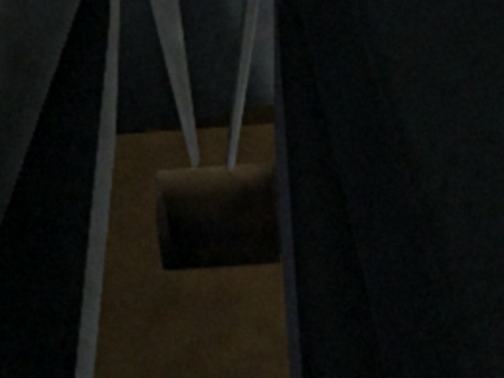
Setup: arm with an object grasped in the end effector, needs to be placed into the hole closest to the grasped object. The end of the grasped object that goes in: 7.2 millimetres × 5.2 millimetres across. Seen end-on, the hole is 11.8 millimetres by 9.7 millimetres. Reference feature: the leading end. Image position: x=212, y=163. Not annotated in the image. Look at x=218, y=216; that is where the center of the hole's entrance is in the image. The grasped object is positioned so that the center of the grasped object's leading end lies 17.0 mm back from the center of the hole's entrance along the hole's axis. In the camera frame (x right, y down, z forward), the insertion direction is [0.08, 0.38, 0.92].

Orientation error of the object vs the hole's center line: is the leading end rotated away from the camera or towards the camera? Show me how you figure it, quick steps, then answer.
If it were straight, the object would be seen about 17° from end-on
It's seen about 21° from end-on
Its tail end leans 21 - 17 = 4° away from the camera, so its leading end points towards the camera
Final answer: Towards

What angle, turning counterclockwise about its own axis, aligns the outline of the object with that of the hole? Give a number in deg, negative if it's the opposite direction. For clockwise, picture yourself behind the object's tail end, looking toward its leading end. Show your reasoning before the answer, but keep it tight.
Across its leading end, its midline runs from x=189, y=161 to x=235, y=165
Matched to the hole, that would run from x=189, y=164 to x=235, y=161
So it's rolled about 9° clockwise
Final answer: +9
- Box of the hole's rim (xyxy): [152, 161, 285, 271]
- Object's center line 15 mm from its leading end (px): x=210, y=94
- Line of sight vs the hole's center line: 16°
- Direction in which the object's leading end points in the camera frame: [0.06, 0.45, 0.89]
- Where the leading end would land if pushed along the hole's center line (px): x=218, y=216
